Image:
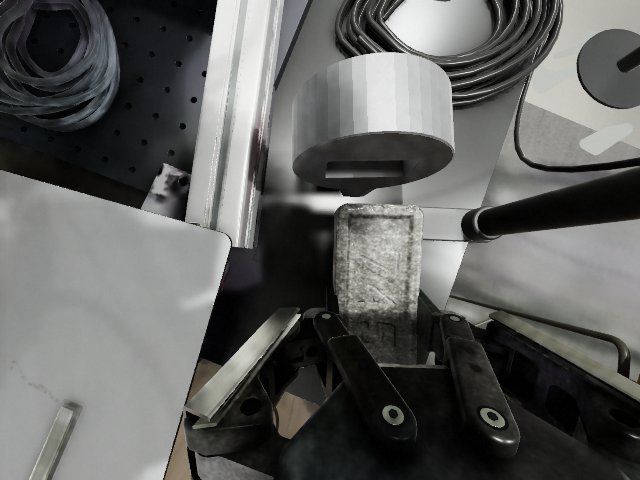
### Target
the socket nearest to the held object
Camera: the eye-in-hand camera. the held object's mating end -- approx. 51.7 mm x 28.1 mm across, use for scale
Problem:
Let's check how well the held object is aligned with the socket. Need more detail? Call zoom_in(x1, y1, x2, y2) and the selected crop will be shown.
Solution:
zoom_in(250, 110, 620, 480)
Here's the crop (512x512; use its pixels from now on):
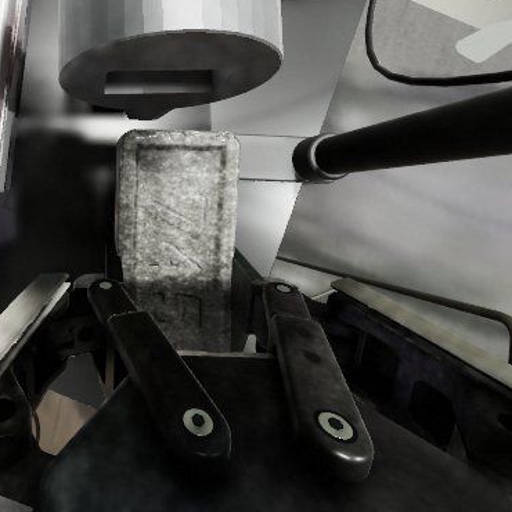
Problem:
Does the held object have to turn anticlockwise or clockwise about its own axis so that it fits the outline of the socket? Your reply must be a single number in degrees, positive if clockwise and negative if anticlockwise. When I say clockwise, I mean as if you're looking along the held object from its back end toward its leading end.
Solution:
1.4
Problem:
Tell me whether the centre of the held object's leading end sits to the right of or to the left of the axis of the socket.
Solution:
Right
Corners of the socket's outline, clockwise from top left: x=105, y=71, x=237, y=69, x=212, y=92, x=103, y=93
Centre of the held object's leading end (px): x=174, y=129
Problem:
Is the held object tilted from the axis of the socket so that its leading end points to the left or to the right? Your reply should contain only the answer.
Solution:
Right
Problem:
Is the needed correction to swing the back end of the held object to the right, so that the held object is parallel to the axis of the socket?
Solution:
Yes
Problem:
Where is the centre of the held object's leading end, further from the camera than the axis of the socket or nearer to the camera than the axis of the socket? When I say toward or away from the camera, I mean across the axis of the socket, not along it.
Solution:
Further
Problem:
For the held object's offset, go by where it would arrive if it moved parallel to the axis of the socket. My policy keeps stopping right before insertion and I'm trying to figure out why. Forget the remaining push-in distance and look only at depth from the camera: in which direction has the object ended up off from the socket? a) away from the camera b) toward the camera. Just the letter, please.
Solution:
a
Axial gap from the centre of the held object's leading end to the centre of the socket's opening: 19.7 mm
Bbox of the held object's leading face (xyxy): [123, 126, 234, 131]
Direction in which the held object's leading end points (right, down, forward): [0.02, -1.00, -0.07]
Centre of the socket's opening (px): x=164, y=82
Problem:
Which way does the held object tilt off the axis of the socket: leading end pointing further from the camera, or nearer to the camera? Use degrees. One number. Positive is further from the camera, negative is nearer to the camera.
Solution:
-7.5
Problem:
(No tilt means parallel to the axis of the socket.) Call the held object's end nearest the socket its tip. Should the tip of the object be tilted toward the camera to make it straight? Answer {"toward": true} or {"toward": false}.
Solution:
{"toward": false}
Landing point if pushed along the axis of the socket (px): x=172, y=86
